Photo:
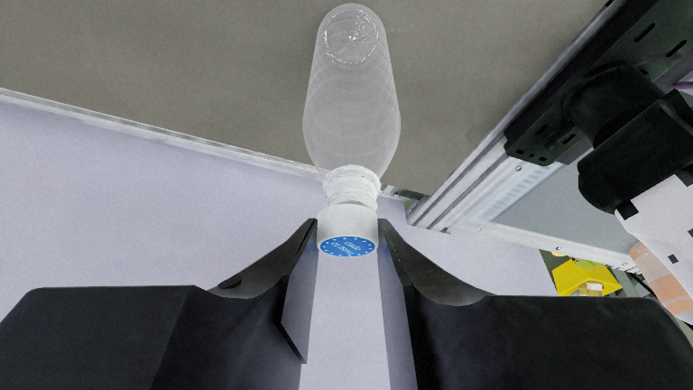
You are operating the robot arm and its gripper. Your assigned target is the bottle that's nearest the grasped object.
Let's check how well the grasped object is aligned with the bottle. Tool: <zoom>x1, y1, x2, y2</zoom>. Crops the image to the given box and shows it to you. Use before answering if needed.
<zoom>300, 170, 410, 280</zoom>
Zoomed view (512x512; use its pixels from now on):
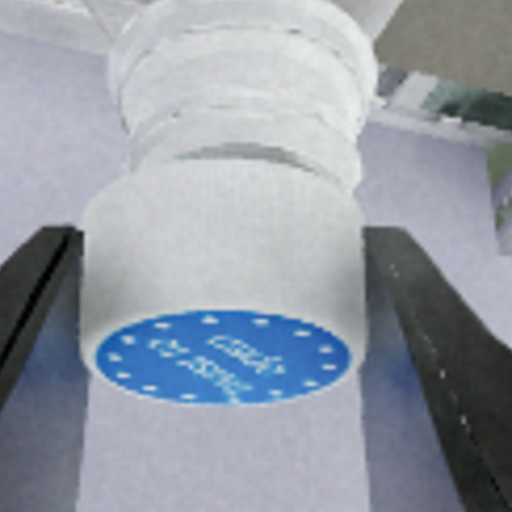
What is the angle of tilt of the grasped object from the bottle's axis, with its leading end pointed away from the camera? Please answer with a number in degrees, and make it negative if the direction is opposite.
-8
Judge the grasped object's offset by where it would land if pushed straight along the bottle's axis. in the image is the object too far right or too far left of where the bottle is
too far left
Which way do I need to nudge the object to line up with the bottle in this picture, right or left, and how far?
Right, 2.0 mm
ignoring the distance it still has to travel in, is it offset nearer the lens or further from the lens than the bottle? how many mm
nearer the lens, 2.7 mm
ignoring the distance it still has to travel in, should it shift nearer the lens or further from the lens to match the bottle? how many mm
further from the lens, 2.7 mm
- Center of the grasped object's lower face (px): [223, 226]
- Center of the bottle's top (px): [241, 214]
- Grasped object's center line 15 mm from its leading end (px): [222, 357]
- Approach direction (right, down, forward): [0.01, -0.77, 0.63]
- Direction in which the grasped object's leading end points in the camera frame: [0.01, -0.85, 0.52]
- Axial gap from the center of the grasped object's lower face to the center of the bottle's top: 3.6 mm
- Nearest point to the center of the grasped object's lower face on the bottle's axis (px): [241, 241]
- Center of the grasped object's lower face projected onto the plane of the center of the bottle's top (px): [223, 199]
